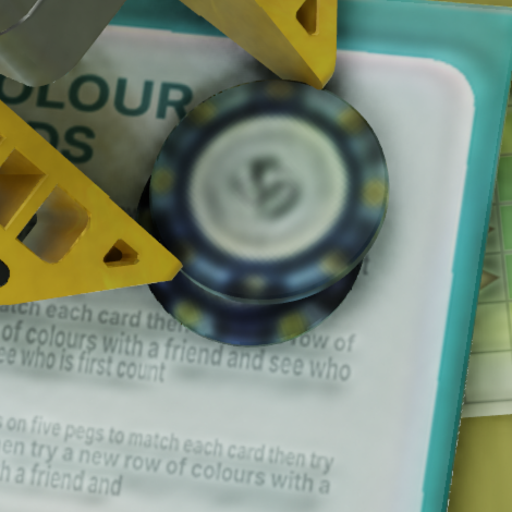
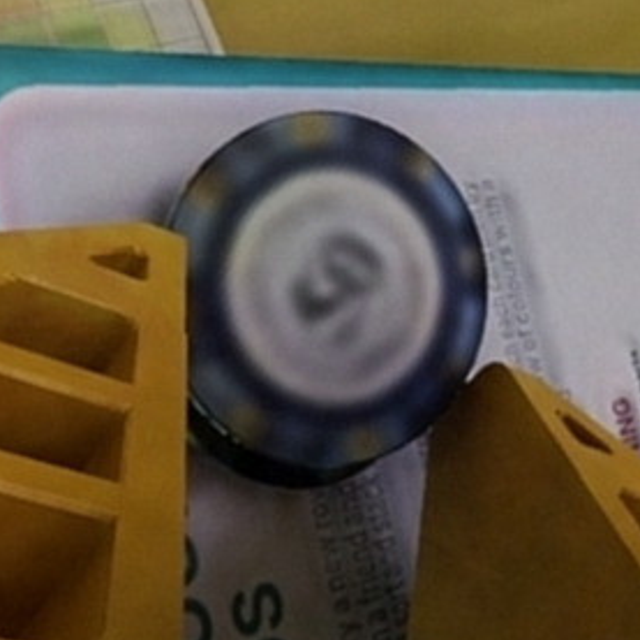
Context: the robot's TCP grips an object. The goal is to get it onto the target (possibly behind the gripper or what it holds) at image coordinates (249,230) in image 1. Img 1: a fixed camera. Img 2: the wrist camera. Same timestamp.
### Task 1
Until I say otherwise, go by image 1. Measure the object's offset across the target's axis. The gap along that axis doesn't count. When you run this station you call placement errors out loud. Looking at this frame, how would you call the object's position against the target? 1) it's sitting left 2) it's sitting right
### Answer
2
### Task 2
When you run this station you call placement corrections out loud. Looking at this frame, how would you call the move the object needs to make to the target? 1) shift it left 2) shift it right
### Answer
1
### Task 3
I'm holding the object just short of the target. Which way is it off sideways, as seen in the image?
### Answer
Right.
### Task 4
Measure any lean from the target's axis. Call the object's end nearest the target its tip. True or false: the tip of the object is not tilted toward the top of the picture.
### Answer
True
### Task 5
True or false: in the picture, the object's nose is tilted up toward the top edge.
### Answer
False
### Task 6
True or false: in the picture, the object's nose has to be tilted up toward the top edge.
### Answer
True
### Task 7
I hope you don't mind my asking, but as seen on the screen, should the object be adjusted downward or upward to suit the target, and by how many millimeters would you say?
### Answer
Downward, 3.6 mm
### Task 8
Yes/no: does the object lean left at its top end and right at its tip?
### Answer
yes
